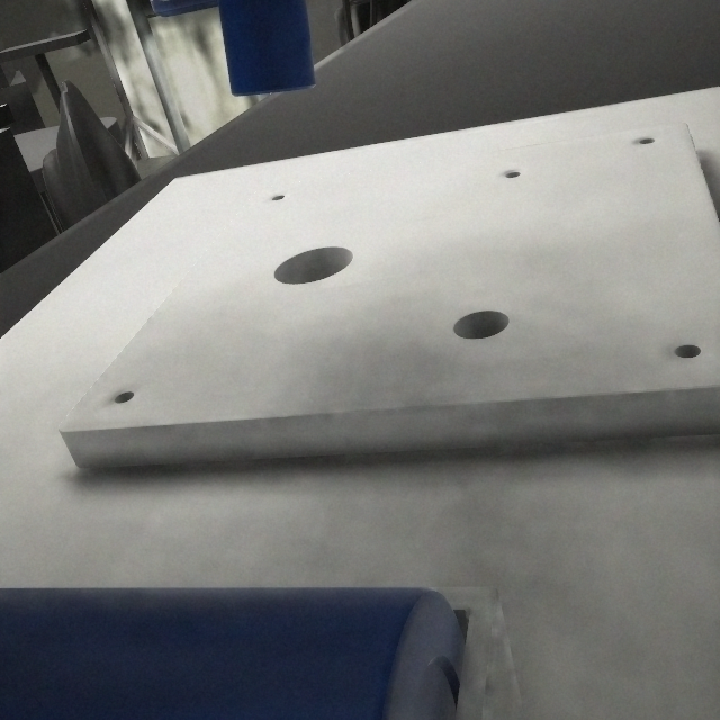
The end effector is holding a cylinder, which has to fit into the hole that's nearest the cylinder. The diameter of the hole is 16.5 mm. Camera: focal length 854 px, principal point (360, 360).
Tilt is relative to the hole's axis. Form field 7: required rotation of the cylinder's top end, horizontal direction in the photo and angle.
Left, 9°

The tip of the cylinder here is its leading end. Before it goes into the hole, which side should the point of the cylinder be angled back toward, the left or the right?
It should be angled back toward the right.

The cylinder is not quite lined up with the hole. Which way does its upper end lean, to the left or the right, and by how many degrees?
To the right, 9°

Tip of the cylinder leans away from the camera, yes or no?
No

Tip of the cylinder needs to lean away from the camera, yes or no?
Yes

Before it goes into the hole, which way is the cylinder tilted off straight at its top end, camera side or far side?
Far side

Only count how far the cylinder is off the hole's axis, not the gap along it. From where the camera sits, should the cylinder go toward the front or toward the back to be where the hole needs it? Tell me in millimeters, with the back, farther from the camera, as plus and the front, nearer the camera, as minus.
+1.6 mm

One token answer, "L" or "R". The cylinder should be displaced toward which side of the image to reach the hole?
L

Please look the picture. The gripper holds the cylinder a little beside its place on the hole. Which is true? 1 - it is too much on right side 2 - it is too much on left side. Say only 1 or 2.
1

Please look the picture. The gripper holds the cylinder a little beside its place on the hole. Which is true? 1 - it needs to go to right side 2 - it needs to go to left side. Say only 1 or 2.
2
